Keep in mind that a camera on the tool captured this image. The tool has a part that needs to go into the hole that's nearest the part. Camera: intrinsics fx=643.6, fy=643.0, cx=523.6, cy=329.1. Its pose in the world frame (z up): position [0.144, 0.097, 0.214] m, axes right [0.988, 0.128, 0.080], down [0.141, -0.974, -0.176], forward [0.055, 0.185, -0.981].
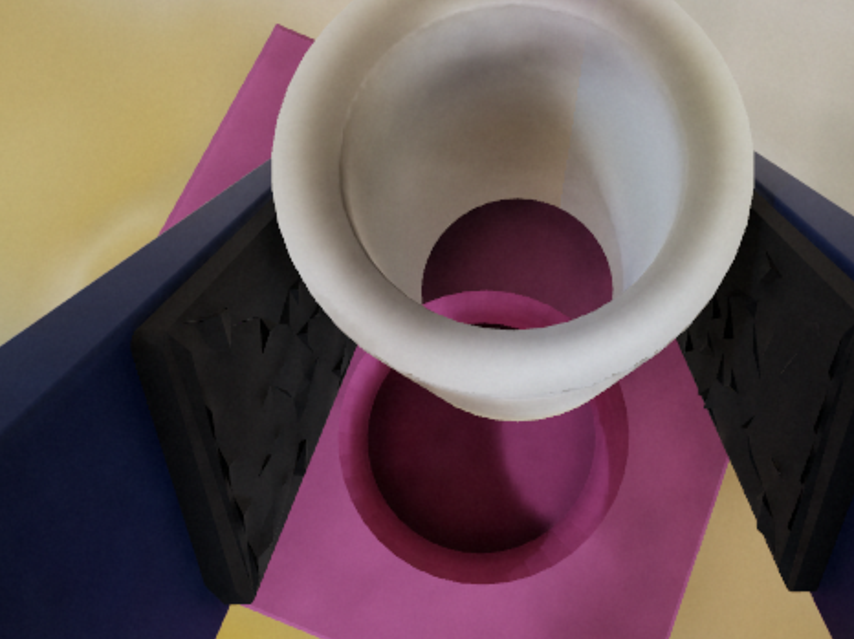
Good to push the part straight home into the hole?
Not yet. Swing the part's tail end 4° right, pivoting on its leading end. Move the part 4.6 mm left and 22.5 mm down in the image. Then push it straight in.
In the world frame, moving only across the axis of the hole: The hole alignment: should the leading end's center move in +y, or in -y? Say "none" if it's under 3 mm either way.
-y
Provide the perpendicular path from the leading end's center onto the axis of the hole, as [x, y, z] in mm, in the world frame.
[-1.7, -22.9, 0.0]
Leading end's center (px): (517, 288)
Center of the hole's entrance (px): (486, 431)
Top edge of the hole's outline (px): (487, 290)
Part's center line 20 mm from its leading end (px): (516, 250)
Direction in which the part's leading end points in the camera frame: [0.00, 0.19, 0.98]
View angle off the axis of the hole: 2°
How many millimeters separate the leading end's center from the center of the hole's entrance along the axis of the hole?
Unclear when looking along the axis: about 0 to 7 mm. A side view would settle it.
